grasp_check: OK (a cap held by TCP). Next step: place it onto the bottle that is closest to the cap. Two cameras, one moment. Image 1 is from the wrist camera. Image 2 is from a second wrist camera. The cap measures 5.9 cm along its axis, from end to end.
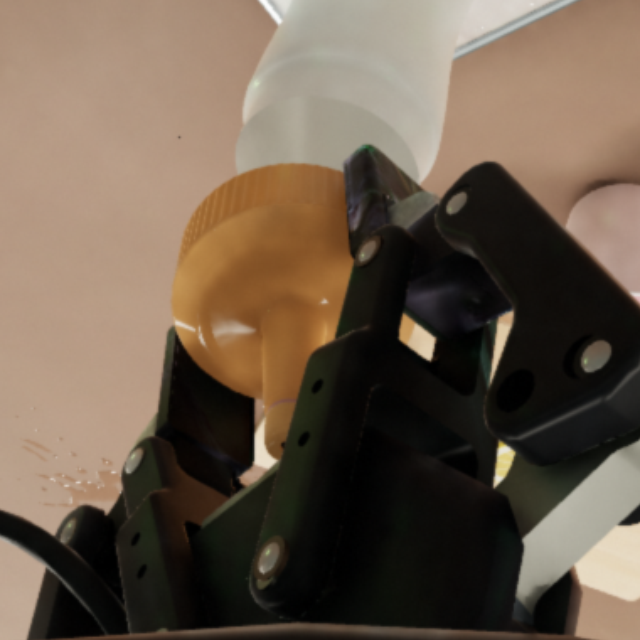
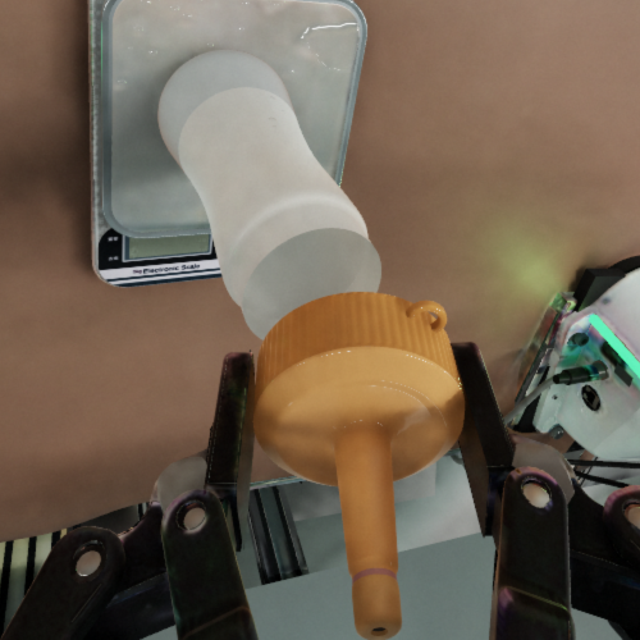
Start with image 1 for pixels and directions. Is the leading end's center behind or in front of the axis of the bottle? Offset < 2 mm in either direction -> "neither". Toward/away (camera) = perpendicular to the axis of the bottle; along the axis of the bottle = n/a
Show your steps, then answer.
Image 1: leading end at (296, 267), bottle at (337, 140)
Image 2: leading end at (354, 364), bottle at (301, 264)
Let g be the gap along the axis, d the offset away from image 1's camera, and s the offset to the right in image 1
s ≈ -0.1 mm
In image 1 it looks 30.2 mm out along the axis: 0.65 g + 0.76 d = 30.2
In image 2 it looks 1.1 mm across the axis (right is positive): 0.98 d - 0.2 s = 1.1
Solving: g = 45.2 mm, d = 1.1 mm
Final answer: neither
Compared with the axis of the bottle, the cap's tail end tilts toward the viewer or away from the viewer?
Toward
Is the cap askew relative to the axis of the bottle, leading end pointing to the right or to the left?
Left
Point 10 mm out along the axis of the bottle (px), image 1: (329, 165)
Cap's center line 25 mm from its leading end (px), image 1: (293, 332)
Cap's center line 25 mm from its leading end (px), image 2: (362, 451)
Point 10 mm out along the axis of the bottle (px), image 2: (310, 283)
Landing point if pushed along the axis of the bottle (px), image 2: (304, 263)
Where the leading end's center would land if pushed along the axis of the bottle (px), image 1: (336, 143)
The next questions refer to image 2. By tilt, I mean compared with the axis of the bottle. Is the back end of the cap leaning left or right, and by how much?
Left, 17°
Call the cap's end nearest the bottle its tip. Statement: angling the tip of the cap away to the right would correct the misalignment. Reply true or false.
false
